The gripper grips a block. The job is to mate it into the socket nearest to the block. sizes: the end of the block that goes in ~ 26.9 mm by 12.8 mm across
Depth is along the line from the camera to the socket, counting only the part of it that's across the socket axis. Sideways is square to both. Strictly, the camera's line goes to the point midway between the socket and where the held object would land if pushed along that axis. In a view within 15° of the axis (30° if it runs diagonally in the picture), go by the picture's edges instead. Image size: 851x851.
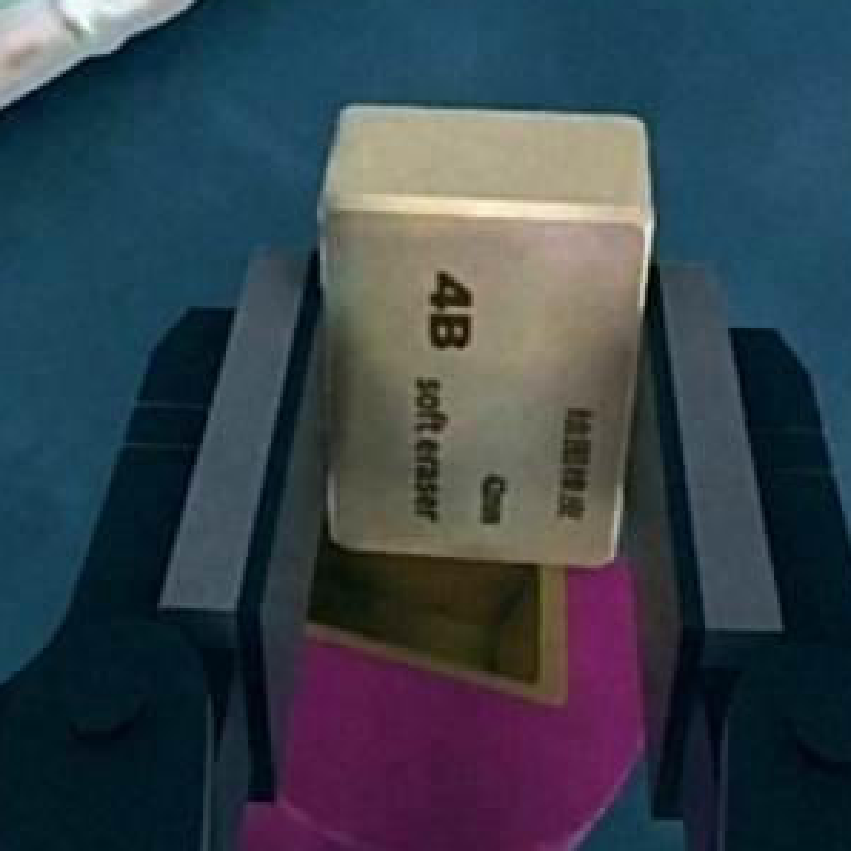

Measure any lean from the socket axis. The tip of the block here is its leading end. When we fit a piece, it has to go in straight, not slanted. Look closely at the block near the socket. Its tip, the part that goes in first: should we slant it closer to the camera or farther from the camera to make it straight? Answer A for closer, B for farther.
A

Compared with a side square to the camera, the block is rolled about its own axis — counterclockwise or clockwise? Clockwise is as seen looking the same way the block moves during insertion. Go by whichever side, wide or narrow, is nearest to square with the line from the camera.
clockwise

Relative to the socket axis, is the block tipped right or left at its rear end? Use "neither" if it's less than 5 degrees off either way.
left

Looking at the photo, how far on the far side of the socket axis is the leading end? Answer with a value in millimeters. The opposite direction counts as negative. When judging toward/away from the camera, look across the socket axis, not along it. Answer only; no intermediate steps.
-4.3

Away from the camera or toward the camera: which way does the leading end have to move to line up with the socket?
away
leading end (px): (476, 509)
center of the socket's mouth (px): (414, 586)
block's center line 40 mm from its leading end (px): (481, 190)
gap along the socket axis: 18.9 mm
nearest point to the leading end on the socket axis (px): (477, 471)
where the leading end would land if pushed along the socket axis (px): (411, 625)
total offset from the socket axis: 4.6 mm
